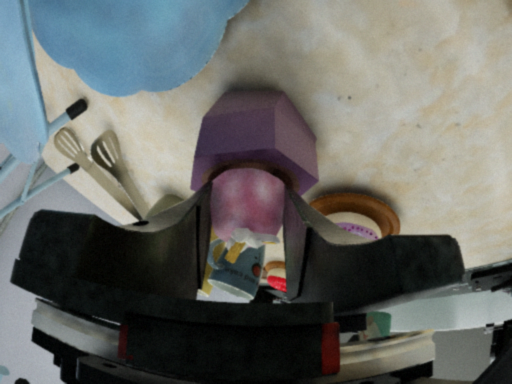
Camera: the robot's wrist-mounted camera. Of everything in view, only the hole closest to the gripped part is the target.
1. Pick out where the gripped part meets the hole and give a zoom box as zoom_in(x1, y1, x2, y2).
zoom_in(170, 150, 320, 300)
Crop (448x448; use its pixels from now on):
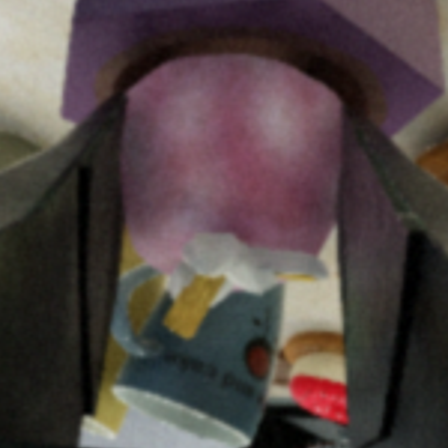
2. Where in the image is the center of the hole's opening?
[239, 107]
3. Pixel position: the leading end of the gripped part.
[233, 129]
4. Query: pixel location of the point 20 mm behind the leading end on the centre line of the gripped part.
[228, 205]
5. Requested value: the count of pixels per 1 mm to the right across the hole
4.3
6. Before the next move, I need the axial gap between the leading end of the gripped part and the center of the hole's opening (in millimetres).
5.9 mm
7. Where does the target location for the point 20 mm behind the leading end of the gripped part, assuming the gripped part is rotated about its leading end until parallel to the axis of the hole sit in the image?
[228, 213]
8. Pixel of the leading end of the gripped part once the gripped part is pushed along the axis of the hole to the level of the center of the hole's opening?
[235, 106]
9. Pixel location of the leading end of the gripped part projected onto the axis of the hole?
[238, 130]
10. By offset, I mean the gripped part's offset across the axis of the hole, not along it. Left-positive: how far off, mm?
1.1 mm
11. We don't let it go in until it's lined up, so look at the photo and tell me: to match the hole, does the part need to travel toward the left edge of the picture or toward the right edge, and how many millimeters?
Toward the right edge, 1.1 mm
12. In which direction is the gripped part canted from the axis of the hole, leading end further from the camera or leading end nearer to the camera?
Further
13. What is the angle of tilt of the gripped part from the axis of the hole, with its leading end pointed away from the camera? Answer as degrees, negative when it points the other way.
12
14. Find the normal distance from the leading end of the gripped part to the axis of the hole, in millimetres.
1.1 mm
